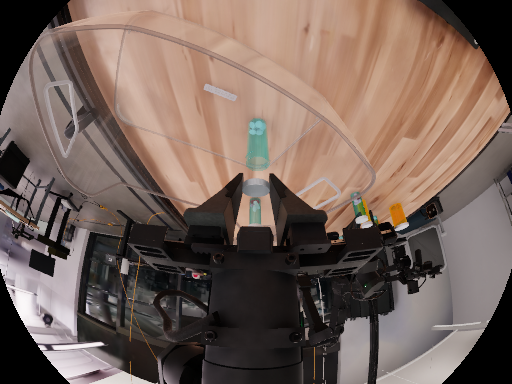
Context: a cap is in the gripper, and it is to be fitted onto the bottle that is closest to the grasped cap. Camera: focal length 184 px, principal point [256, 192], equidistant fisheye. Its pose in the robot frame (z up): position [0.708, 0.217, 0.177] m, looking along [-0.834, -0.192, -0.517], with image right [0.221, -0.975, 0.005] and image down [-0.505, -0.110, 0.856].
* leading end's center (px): [256, 185]
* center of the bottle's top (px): [257, 164]
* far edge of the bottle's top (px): [257, 171]
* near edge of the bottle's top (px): [257, 156]
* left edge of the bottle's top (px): [245, 164]
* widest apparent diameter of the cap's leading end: 28 px
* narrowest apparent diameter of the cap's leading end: 13 px
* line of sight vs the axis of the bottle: 50°
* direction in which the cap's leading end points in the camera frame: [0.01, -0.89, 0.46]
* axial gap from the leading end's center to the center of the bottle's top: 16 mm
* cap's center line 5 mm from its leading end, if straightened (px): [256, 189]
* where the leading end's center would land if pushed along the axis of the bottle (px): [256, 171]
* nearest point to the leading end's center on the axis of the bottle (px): [258, 178]
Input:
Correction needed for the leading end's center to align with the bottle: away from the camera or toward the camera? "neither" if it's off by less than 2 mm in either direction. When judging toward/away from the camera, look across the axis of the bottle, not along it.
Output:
toward
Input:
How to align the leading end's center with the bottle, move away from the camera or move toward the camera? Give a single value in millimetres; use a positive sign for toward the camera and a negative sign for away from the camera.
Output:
+11
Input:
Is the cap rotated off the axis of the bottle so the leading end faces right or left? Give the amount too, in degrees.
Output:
right, 1°
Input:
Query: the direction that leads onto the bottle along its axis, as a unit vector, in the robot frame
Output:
[0.00, 0.00, -1.00]
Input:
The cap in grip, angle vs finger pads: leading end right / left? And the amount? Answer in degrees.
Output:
Can't tell exactly from this view: somewhere between 15° left and 19° right. I'd look again from closer, or from another side.
